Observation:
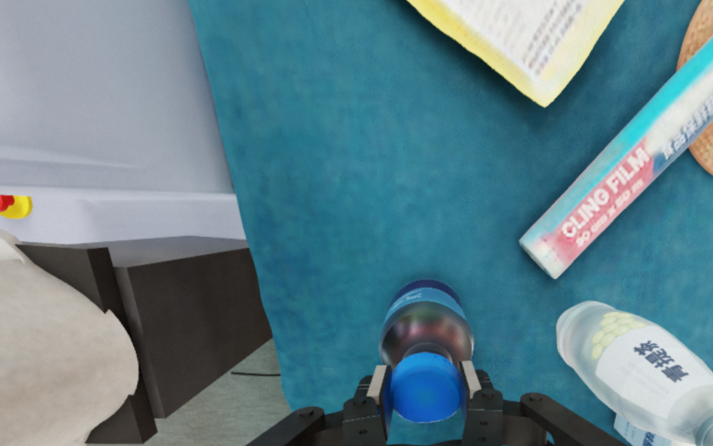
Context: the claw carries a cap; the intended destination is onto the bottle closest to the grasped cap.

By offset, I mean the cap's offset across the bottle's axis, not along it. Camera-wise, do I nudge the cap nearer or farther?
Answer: farther
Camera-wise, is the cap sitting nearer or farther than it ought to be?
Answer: nearer
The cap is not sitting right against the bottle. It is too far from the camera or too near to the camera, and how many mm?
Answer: Too near to the camera, by 2 mm.
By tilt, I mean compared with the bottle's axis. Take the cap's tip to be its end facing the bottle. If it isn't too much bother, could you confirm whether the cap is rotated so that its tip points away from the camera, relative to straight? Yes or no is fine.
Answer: No
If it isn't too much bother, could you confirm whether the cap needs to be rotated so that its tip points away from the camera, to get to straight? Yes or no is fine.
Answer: Yes
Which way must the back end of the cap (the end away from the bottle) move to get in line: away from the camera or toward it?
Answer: Toward it
